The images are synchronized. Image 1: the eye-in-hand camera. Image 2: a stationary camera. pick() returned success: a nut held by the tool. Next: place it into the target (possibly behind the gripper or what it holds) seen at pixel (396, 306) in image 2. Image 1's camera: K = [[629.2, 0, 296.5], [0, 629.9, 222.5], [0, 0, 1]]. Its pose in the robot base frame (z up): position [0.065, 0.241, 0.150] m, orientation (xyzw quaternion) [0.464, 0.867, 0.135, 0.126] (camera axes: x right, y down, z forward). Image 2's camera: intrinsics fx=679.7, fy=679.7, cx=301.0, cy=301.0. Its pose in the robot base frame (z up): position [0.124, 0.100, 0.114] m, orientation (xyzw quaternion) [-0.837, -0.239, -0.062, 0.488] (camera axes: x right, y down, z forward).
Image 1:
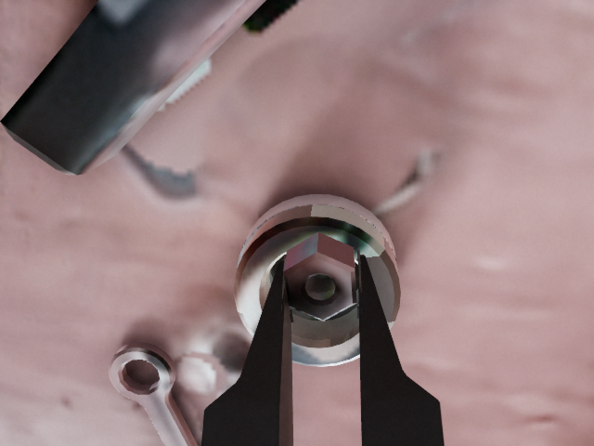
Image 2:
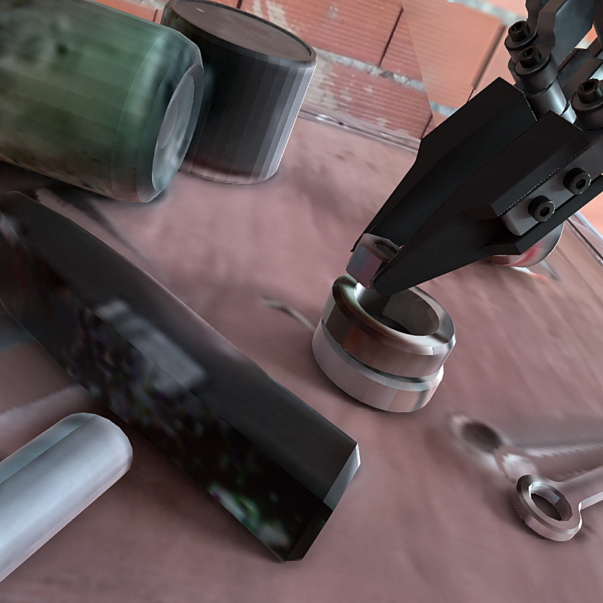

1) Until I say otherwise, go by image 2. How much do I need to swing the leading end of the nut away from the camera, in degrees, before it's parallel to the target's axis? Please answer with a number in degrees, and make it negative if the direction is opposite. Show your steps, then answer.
If it were straight, the nut would be seen about 63° from end-on
It's seen about 67° from end-on
Its rear end leans 67 - 63 = 4° farther from the camera, so its leading end points closer to the camera
Final answer: +4
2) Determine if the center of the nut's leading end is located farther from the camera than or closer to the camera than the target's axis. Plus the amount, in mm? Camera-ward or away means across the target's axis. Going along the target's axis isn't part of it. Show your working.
Image 2: leading end at (368, 278), target at (396, 306)
Image 1: leading end at (321, 264), target at (316, 297)
Let g be the gap along the axis, d the offset away from image 2's camera, and s the offset to the right in image 2
s ≈ -10.4 mm
In image 2 it looks 3.3 mm out along the axis: 0.88 g + 0.47 d + 0.01 s = 3.3
In image 1 it looks 0.1 mm across the axis (right is positive): 0.91 d - 0.41 s = 0.1
Solving: g = 6.3 mm, d = -4.6 mm
Final answer: 4.6 mm closer
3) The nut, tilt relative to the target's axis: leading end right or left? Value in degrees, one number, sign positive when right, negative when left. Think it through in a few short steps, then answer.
Leading end at (368, 278)
10 mm back along its center line: (386, 248)
If it were straight, that would be at (383, 247)
The difference has a component of 2.5 px right
At about 3.78 px/mm, that's 2.5 / 3.78 = 0.7 mm
Its rear end leans asin(0.7 / 10) = 4° that way, so its leading end points left
Final answer: -4
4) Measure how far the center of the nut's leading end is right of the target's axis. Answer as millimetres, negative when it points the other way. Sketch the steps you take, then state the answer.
Leading end at (368, 278), target at (396, 306)
Gap along the axis ≈ 6.4 mm
Pushed straight in, it lands at (359, 296)
Its miss has a component of 37.3 px left
Scale that way ≈ 3.6 px/mm
Offset = 37.3 / 3.6 = 10.4 mm
Final answer: -10.4
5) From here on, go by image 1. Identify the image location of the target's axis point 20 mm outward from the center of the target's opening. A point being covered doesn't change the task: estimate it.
(309, 345)
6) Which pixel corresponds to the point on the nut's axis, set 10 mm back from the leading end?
(320, 289)
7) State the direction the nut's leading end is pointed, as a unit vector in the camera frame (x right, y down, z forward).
[0.06, -0.44, 0.90]
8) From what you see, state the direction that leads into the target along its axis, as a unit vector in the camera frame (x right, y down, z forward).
[0.09, -0.35, 0.93]
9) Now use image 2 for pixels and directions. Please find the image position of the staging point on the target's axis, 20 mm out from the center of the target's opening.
(427, 247)
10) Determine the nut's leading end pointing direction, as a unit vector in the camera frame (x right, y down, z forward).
[-0.42, 0.79, 0.46]
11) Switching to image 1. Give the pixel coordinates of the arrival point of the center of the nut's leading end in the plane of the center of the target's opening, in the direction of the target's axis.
(323, 252)
